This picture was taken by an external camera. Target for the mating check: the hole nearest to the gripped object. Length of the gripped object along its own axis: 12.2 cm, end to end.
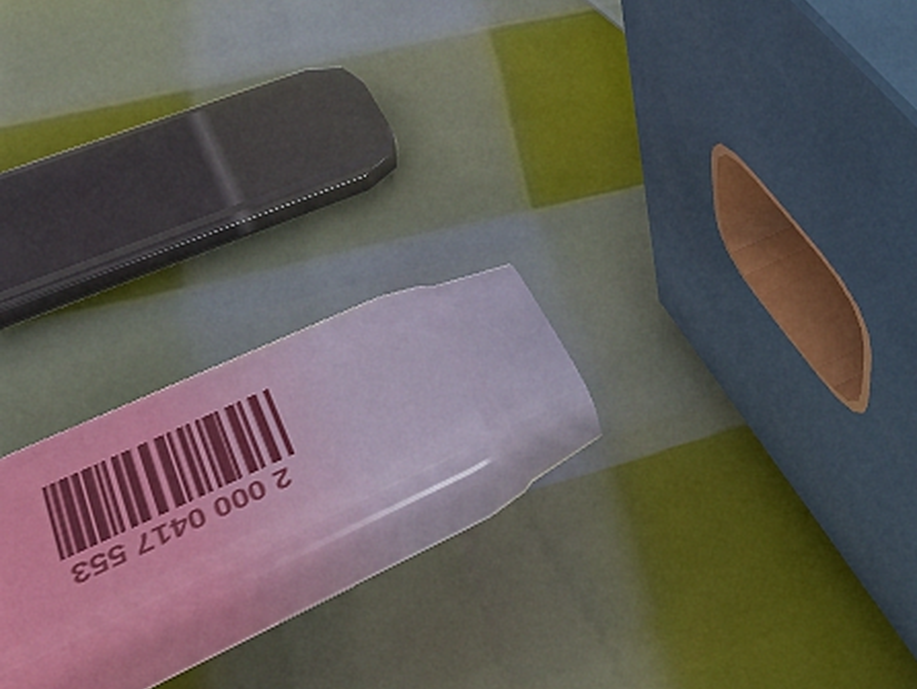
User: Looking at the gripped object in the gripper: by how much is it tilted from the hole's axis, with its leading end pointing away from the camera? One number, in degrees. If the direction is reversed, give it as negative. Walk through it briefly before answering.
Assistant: If it were straight, the gripped object would be seen about 81° from end-on
It's seen about 83° from end-on
Its tail end leans 83 - 81 = 2° away from the camera, so its leading end points toward the camera
Answer: -2
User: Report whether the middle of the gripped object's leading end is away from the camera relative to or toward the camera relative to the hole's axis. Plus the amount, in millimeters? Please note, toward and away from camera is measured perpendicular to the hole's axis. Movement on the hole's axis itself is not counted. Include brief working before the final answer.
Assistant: Leading end at (554, 347), hole at (786, 276)
Gap along the axis ≈ 27.7 mm
Pushed straight in, it lands at (788, 243)
Its miss has a component of 15.5 px toward the camera
Scale that way ≈ 3.12 px/mm
Offset = 15.5 / 3.12 = 5.0 mm
Answer: 5.0 mm toward
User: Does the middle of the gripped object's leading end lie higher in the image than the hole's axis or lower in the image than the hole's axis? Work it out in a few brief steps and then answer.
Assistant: Leading end at (554, 347), hole at (786, 276)
Gap along the axis ≈ 27.7 mm
Pushed straight in, it lands at (788, 243)
Its miss has a component of 29.8 px up in the image
Scale that way ≈ 9.1 px/mm
Offset = 29.8 / 9.1 = 3.3 mm
Answer: higher
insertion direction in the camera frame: [0.85, -0.40, 0.33]
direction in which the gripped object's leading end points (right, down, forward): [0.86, -0.41, 0.30]
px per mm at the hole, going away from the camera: 3.0
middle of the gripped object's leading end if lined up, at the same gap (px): (560, 380)
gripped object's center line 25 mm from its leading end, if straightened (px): (314, 455)
